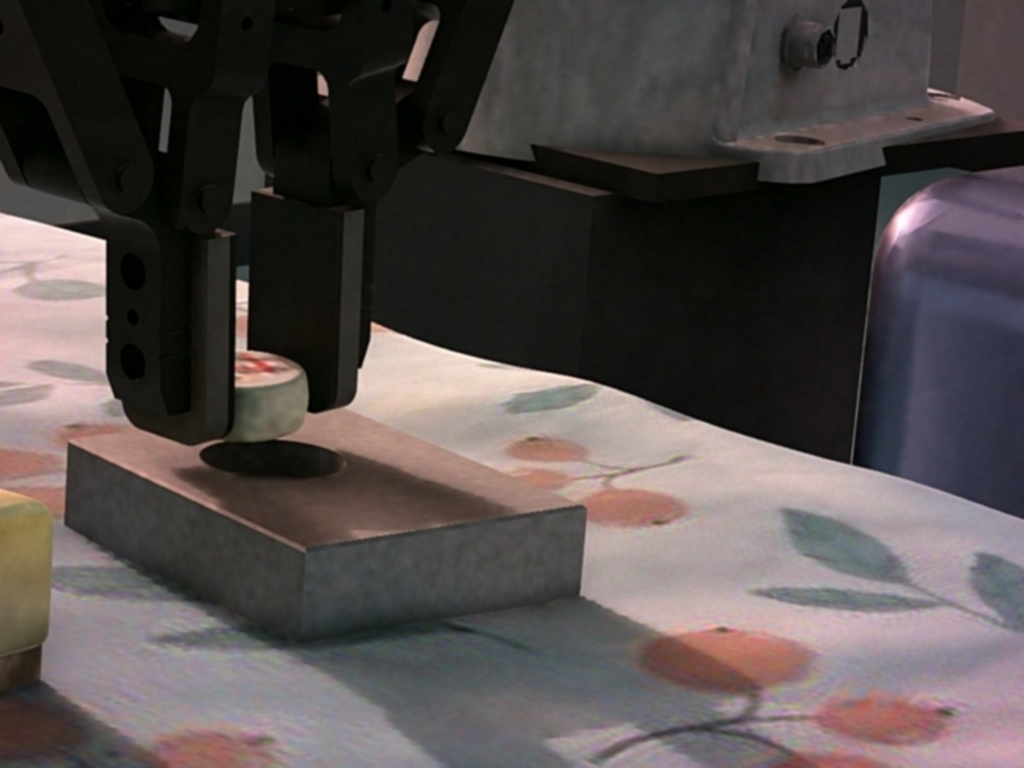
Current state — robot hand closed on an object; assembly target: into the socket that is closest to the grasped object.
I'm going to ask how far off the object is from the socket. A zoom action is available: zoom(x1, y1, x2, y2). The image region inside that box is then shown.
zoom(30, 240, 430, 640)
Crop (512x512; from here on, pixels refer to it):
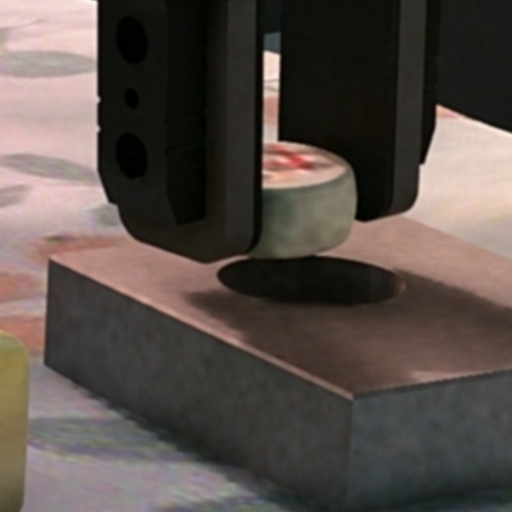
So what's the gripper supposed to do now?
Tilt the object's back end 3.3 deg away from the camera, pivoting on its bottom. Shift the object 7 mm right and 8 mm towards the camera. Then slide it straight in.
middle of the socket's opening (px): (311, 279)
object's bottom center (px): (265, 233)
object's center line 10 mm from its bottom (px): (267, 164)
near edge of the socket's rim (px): (310, 305)
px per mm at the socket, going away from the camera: 2.0
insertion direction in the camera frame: [-0.08, 0.97, 0.24]
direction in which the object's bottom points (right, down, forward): [-0.06, 0.95, 0.30]
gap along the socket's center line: 4 mm
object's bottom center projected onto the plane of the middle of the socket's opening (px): (263, 260)
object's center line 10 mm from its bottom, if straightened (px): (269, 163)
